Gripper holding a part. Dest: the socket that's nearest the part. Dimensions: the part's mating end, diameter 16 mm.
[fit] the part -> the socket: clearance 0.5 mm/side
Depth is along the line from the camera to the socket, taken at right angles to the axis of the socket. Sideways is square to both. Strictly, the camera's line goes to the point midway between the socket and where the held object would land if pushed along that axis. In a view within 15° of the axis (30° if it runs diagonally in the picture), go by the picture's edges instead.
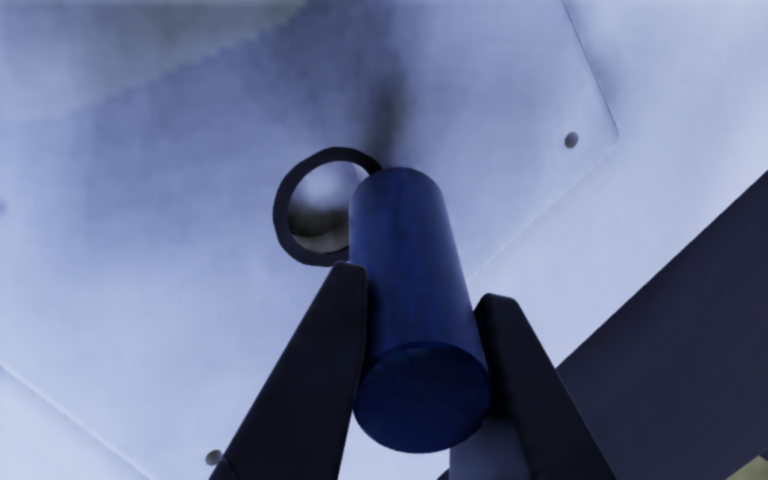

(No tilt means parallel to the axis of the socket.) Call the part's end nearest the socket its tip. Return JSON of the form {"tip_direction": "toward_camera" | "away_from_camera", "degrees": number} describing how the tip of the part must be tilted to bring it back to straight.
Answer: {"tip_direction": "toward_camera", "degrees": 17}
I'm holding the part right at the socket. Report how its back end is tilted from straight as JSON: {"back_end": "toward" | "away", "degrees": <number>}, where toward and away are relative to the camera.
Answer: {"back_end": "toward", "degrees": 17}
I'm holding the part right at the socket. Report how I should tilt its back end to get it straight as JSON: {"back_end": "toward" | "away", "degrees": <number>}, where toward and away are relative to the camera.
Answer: {"back_end": "away", "degrees": 17}
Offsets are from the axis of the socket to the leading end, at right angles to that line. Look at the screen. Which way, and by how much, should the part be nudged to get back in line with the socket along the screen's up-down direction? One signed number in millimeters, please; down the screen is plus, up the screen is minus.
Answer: +6.2 mm
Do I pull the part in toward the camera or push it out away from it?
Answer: Pull it in toward the camera, 3.9 mm.
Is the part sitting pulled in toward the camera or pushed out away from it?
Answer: Pushed out away from the camera, 3.9 mm.
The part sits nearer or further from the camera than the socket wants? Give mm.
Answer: Further, 3.9 mm.
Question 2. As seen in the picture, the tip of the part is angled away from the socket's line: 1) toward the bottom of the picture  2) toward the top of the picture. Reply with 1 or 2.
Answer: 2
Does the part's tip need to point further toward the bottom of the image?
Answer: Yes
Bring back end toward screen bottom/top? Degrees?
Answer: Toward screen top, 19°
